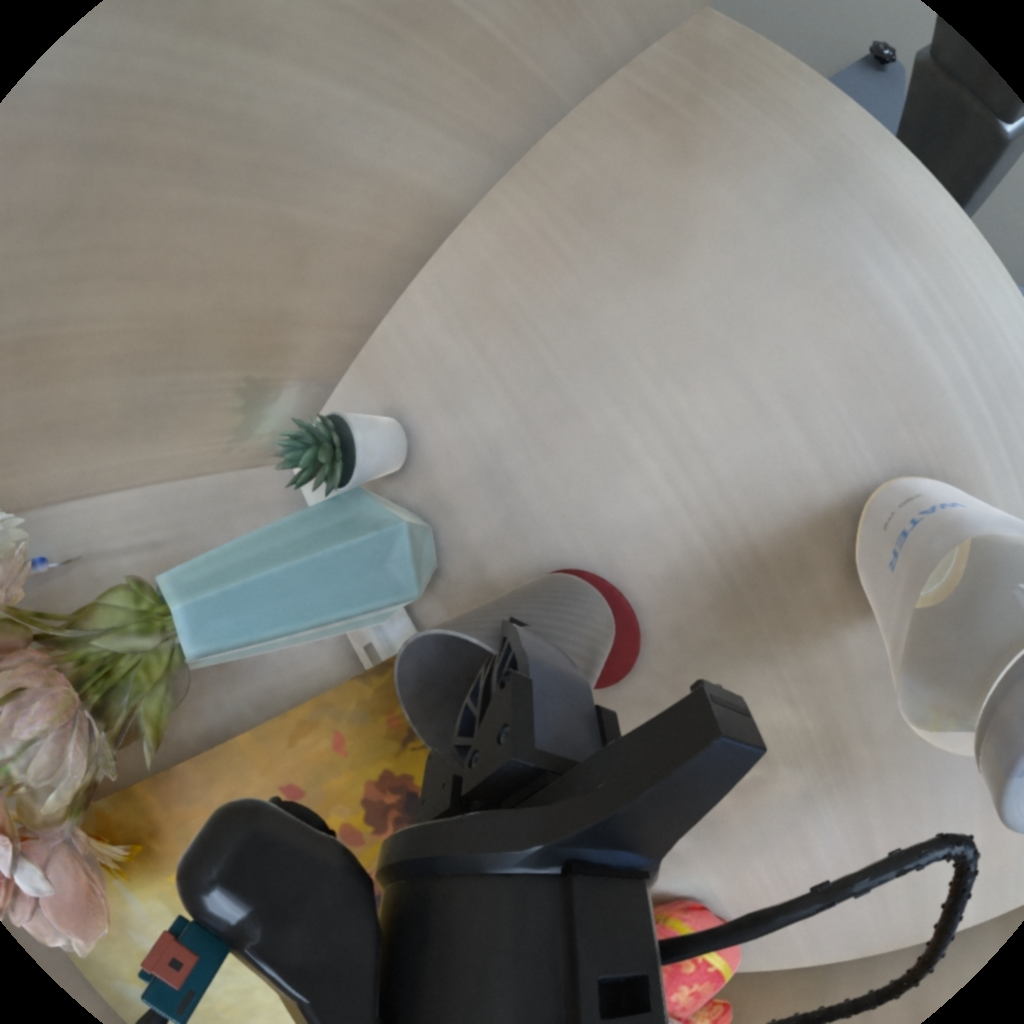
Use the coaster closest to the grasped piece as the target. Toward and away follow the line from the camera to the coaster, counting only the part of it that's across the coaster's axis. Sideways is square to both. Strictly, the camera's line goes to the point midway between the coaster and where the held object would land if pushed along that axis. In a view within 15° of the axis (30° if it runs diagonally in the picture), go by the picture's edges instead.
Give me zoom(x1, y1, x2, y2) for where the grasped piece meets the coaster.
zoom(400, 470, 740, 810)
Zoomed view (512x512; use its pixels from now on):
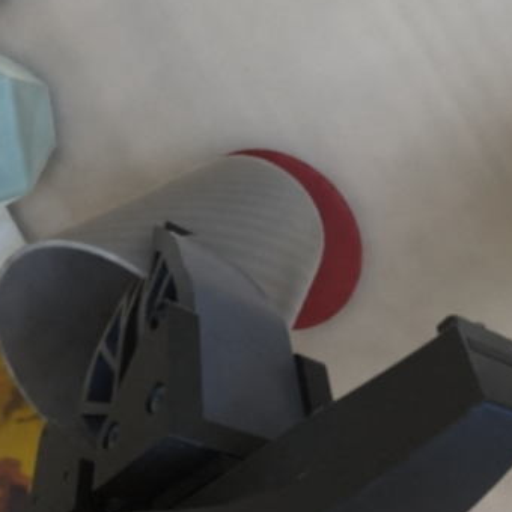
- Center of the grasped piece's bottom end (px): (251, 226)
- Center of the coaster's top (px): (265, 245)
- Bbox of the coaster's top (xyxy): [181, 150, 361, 331]
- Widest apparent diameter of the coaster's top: 197 px
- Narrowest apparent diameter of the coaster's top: 161 px
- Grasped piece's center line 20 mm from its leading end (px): (229, 248)
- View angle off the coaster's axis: 37°
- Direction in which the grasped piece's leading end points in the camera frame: [0.51, -0.23, 0.83]
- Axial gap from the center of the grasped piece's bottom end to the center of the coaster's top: 20.7 mm
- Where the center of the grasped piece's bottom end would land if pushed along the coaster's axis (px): (272, 208)
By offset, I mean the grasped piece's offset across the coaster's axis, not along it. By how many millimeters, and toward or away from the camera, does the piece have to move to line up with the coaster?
16.4 mm away from the camera.
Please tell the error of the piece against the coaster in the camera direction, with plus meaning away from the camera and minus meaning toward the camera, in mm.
-16.4 mm
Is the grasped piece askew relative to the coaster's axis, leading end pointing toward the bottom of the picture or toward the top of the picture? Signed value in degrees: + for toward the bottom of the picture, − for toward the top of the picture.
-3
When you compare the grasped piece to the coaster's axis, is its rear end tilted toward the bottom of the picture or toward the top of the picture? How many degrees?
Down, 3°
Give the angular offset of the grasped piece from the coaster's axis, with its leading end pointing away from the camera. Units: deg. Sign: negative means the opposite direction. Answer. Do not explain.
0
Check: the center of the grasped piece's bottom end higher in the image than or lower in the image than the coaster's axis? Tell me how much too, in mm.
Higher, 10.2 mm
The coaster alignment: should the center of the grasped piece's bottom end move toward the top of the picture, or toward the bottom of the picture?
Down
